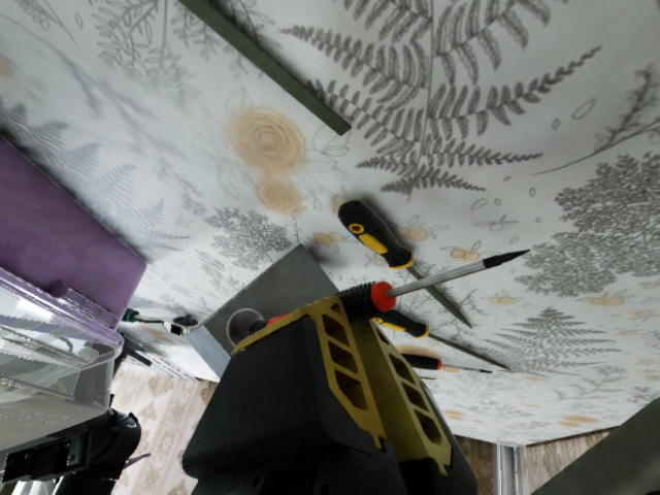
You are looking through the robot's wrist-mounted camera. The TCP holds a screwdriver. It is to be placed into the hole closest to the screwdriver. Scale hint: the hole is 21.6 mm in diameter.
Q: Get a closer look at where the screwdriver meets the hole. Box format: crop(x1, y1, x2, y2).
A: crop(190, 280, 300, 390)
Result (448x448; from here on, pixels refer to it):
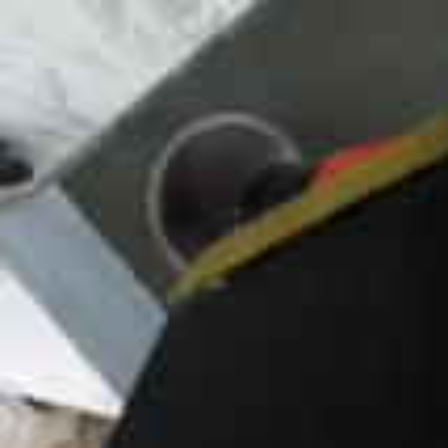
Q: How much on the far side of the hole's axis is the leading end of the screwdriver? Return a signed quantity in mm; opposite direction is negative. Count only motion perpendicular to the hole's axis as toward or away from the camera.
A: 1
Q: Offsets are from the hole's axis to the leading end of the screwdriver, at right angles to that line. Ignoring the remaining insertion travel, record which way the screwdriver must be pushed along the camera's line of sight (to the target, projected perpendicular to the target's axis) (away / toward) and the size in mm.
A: Toward, 1 mm
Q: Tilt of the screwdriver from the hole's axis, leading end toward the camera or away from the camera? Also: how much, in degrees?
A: Toward, 5°
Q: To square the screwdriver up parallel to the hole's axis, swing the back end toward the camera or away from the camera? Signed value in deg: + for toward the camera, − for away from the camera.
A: 5
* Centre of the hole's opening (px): (233, 200)
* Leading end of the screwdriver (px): (284, 223)
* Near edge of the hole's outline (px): (162, 231)
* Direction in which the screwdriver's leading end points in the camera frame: [-0.62, 0.32, 0.71]
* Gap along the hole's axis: 10 mm
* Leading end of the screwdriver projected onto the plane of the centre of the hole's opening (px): (256, 234)
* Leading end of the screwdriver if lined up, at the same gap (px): (260, 188)
